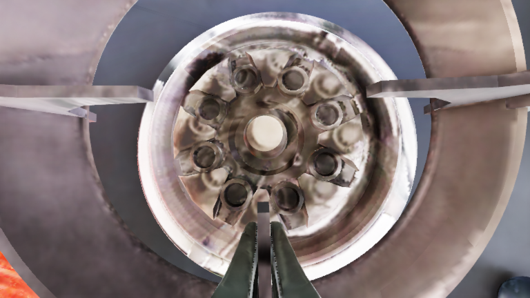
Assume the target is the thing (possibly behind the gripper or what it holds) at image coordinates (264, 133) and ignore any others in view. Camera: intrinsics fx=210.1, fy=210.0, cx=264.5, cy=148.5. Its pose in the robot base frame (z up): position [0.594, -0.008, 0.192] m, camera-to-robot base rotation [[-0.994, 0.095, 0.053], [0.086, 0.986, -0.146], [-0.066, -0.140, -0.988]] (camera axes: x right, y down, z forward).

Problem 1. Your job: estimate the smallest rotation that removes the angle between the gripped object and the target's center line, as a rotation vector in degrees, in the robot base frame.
[5, 4, 0]

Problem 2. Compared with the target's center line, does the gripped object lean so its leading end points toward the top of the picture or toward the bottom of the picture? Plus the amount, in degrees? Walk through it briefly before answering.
Leading end at [261, 114]
50 mm back along its center line: [260, 87]
If it were straight, that would be at [250, 77]
The difference has a component of 10.4 px toward the bottom of the picture
At about 2.39 px/mm, that's 10.4 / 2.39 = 4.4 mm
Its upper end leans asin(4.4 / 50) = 5° that way, so its leading end points toward the top of the picture
Answer: Up, 5°

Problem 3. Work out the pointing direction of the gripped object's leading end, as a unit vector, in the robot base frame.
[0.07, -0.09, -0.99]

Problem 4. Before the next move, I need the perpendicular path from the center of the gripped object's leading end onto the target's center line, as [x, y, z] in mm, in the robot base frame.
[0.0, 7.7, 0.0]

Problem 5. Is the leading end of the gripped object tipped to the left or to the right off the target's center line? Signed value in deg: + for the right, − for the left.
-4

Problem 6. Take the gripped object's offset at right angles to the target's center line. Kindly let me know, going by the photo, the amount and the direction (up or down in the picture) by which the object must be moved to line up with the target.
Down, 7.7 mm

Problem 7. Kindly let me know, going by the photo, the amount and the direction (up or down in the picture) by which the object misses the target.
Up, 7.7 mm

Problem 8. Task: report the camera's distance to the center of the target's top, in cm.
15.1 cm

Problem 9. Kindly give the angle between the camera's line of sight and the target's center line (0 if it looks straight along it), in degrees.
13°

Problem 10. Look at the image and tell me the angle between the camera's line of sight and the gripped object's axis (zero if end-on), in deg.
12°

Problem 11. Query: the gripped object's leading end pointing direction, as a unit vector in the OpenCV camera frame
[-0.01, 0.05, 1.00]

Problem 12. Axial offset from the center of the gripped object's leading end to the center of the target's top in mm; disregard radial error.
Can't tell exactly when looking along the axis: probably 15 to 31 mm. A side view would help.

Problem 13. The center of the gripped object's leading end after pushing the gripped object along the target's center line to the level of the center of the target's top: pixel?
[263, 122]
